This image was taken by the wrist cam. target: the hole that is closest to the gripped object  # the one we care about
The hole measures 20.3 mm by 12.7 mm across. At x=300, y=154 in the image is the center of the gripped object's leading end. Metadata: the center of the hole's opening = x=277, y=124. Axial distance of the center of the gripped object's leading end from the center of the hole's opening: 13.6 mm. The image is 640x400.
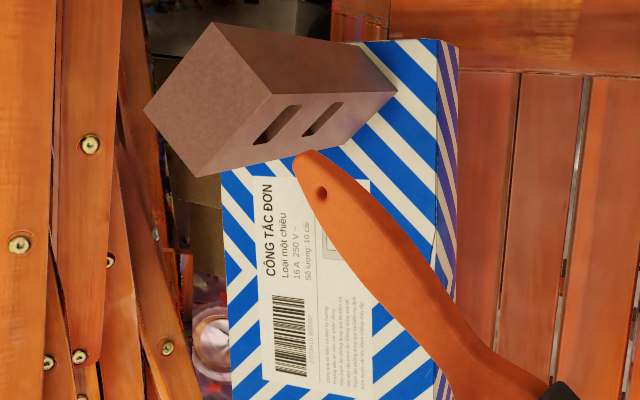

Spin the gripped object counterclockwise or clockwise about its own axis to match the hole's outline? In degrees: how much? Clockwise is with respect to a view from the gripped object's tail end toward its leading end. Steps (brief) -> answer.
Across its leading end, its midline runs from x=294, y=161 to x=305, y=147
Matched to the hole, that would run from x=292, y=162 to x=307, y=147
So it's rolled about 17° counterclockwise
Answer: clockwise, 17 degrees
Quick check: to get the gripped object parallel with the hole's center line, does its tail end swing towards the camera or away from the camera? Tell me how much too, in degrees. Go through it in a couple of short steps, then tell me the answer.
If it were straight, the gripped object would be seen about 77° from end-on
It's seen about 77° from end-on
Its tail end leans 77 - 77 = 0°
Answer: 0 degrees
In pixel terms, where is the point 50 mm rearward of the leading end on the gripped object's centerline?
x=393, y=270
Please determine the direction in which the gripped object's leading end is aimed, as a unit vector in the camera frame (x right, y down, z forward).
[-0.62, -0.77, 0.16]
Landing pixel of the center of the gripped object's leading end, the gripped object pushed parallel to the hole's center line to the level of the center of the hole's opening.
x=275, y=125
